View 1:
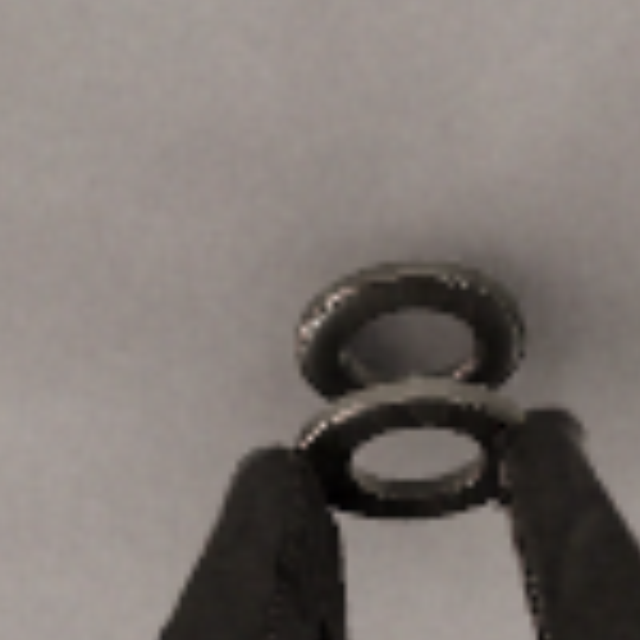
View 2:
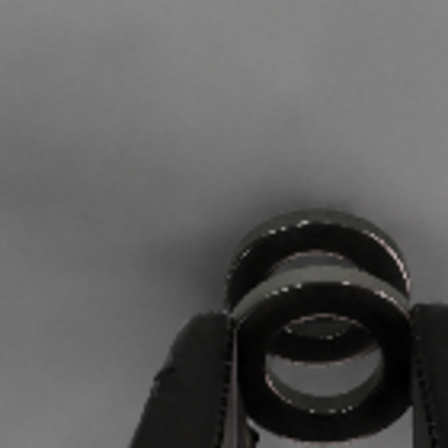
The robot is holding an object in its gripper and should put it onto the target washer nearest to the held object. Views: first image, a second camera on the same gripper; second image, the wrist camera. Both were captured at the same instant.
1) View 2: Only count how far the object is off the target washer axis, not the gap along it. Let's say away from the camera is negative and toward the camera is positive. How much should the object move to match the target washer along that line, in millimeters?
-2.1 mm

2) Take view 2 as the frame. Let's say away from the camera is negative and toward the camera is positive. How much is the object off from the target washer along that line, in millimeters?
+2.1 mm

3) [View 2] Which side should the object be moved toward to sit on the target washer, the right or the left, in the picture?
left

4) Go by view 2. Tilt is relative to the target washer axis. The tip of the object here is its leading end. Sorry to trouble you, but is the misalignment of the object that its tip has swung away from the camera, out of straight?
Yes

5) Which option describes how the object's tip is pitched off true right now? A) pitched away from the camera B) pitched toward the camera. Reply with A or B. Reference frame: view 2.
A

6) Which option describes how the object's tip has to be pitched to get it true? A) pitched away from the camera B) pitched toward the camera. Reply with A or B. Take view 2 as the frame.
B
